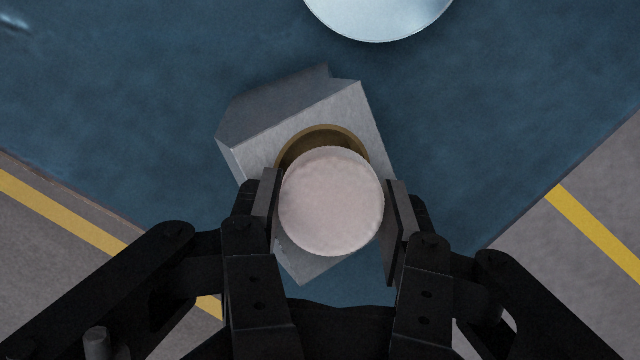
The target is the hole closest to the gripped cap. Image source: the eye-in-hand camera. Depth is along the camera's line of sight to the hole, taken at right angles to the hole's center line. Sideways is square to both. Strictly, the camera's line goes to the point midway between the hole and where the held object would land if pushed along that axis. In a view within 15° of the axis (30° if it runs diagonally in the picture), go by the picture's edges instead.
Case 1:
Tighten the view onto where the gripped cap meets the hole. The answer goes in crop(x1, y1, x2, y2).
crop(190, 110, 410, 330)
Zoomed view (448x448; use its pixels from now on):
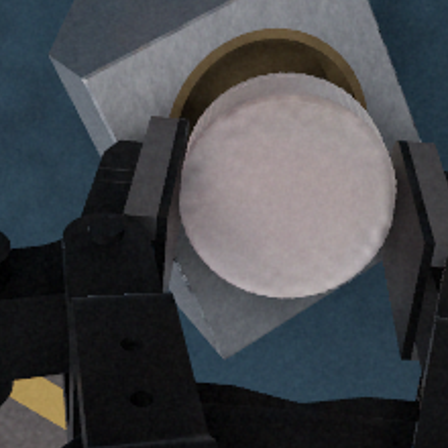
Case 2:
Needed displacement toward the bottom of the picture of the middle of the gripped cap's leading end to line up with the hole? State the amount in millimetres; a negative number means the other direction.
-4.2
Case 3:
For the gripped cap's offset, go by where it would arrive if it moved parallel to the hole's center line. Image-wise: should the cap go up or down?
Up
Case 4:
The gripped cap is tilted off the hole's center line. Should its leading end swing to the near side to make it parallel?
Yes
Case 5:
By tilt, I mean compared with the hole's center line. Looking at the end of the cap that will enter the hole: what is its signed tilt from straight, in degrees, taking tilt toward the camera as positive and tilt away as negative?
-18°
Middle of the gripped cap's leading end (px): (285, 170)
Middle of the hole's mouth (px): (271, 138)
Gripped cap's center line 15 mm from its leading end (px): (287, 196)
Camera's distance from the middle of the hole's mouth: 19.8 cm
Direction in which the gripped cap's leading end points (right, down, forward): [-0.01, -0.27, 0.96]
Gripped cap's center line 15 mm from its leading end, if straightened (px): (319, 191)
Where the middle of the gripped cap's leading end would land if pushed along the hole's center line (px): (266, 159)
